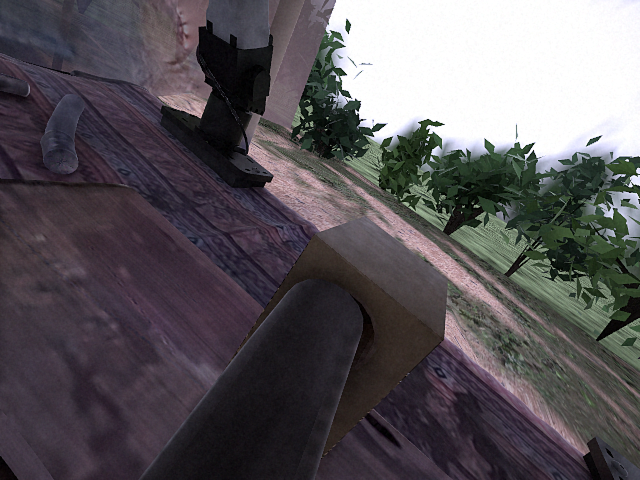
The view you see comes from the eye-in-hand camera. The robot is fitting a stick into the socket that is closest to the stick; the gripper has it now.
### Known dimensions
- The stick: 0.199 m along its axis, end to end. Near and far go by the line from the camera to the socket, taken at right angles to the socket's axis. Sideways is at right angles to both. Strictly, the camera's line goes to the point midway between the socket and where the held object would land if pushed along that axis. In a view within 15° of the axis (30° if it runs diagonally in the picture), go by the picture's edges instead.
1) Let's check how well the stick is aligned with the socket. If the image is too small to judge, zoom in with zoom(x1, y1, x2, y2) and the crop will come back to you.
zoom(100, 130, 450, 480)
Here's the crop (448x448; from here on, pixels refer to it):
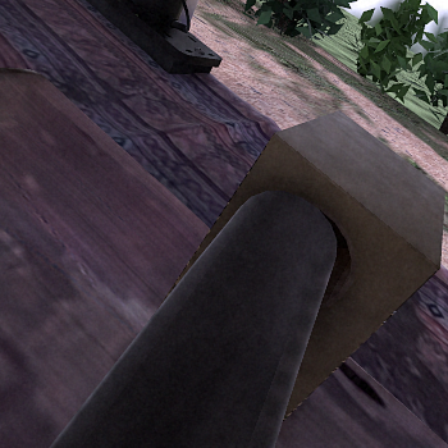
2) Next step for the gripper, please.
Swing the stick's rear end 11 deg left and 7 deg toward the camera, pivoting on its leading end. Shift the stick 4.4 mm right and 3.8 mm away from the camera. Then slide it straight in.
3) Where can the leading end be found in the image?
x=284, y=237
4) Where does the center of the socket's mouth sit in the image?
x=297, y=253
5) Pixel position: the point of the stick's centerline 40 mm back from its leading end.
x=186, y=422
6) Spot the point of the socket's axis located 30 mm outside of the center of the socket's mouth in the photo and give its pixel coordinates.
x=229, y=332
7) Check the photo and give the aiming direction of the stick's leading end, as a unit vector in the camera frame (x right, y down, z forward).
[0.31, -0.37, 0.88]
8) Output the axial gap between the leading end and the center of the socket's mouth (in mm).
5.2 mm
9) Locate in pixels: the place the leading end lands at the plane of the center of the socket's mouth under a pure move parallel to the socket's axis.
x=292, y=229
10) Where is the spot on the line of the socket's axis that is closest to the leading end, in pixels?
x=288, y=263
